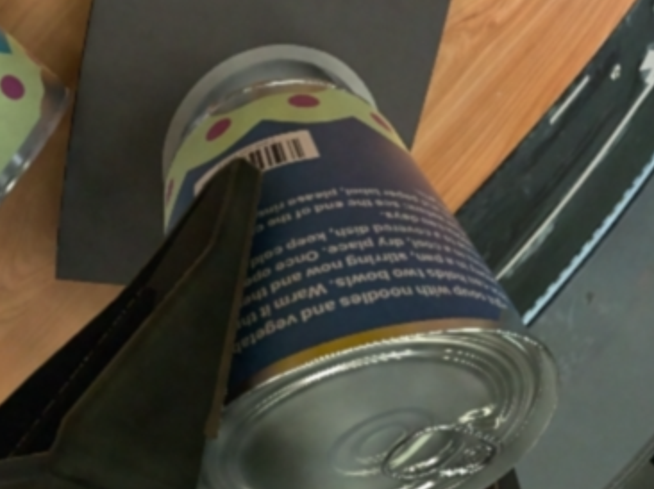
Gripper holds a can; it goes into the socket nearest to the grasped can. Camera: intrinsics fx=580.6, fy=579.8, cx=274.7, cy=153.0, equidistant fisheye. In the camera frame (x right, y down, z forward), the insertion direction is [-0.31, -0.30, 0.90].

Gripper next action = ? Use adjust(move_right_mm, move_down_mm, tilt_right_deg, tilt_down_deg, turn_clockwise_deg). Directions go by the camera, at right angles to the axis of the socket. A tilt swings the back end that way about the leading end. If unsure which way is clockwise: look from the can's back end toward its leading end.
adjust(9.8, 3.7, 9, -11, 0)

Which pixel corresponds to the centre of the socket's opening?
x=279, y=161

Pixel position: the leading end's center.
x=286, y=187

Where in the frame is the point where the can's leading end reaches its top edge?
x=292, y=75

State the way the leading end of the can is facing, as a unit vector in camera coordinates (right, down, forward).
[-0.16, -0.49, 0.86]

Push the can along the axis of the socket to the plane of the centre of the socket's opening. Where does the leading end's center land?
x=256, y=155

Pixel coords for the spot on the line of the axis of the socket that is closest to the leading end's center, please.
x=312, y=193
